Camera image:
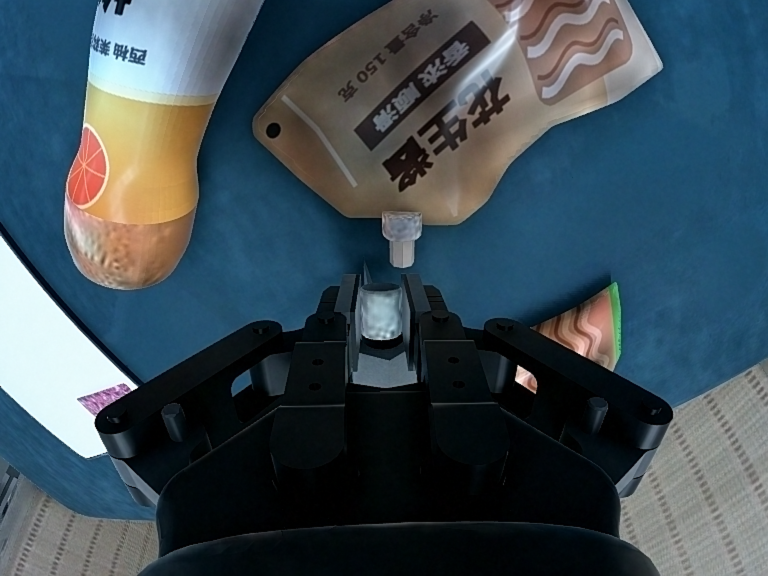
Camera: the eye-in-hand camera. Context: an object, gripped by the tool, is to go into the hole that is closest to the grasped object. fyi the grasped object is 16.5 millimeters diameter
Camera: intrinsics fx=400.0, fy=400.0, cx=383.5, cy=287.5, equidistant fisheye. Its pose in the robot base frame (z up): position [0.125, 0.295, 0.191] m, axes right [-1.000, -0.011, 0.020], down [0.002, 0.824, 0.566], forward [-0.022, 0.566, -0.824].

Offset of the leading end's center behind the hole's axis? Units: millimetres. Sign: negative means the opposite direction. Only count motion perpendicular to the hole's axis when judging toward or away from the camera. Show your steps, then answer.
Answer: Leading end at (381, 334), hole at (382, 333)
Gap along the axis ≈ 5.1 mm
Pushed straight in, it lands at (381, 343)
Its miss has a component of 9.6 px toward the viewer
Scale that way ≈ 1.63 px/mm
Offset = 9.6 / 1.63 = 5.9 mm
Final answer: -5.9
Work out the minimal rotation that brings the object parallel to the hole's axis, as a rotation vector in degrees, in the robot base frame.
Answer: [-21, -1, 1]
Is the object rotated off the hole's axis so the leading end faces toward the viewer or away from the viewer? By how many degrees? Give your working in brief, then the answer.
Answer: If it were straight, the object would be seen about 49° from end-on
It's seen about 69° from end-on
Its tail end leans 69 - 49 = 20° away from the viewer, so its leading end points toward the viewer
Final answer: toward, 20 degrees
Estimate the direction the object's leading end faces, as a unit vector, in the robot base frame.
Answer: [-0.01, 0.94, 0.35]
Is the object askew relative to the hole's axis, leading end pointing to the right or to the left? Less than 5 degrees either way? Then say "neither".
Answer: neither
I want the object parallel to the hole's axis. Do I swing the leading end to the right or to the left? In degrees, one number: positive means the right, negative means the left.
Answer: +1
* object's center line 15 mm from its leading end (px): (380, 297)
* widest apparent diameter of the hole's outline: 45 px
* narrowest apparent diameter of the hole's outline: 30 px
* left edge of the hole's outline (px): (359, 334)
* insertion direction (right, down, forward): [0.01, 0.82, 0.57]
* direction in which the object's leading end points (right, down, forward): [0.01, 0.97, 0.24]
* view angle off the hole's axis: 49 degrees
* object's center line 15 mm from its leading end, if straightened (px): (380, 303)
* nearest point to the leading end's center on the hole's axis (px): (382, 324)
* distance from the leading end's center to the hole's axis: 5.9 mm
